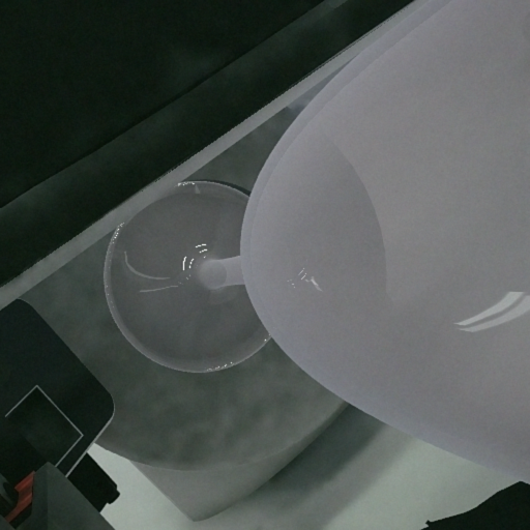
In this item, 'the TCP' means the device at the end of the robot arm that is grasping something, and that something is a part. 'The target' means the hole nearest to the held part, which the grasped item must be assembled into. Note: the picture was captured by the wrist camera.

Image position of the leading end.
(200, 276)
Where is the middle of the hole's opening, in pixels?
(208, 273)
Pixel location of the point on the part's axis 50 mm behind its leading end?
(238, 270)
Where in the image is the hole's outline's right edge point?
(299, 274)
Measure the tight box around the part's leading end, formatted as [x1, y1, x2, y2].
[104, 183, 288, 371]
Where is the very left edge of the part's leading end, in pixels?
(103, 275)
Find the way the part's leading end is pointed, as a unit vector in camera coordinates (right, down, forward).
[-0.32, 0.05, 0.95]
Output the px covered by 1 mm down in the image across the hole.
2.7
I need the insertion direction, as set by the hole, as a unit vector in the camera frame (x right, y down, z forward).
[-0.25, 0.04, 0.97]
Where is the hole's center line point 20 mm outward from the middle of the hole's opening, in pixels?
(217, 272)
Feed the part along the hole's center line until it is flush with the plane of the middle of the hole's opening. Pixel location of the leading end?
(199, 276)
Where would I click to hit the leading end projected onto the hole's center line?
(209, 273)
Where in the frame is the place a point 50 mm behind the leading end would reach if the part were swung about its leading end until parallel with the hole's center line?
(227, 272)
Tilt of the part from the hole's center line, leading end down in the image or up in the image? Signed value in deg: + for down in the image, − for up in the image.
1
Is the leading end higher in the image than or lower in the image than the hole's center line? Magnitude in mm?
Lower, 1.0 mm
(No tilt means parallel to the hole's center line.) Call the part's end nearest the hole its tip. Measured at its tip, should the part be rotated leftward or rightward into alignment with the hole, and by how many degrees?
Rightward, 4°
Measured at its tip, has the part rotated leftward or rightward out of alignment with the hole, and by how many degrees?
Leftward, 4°
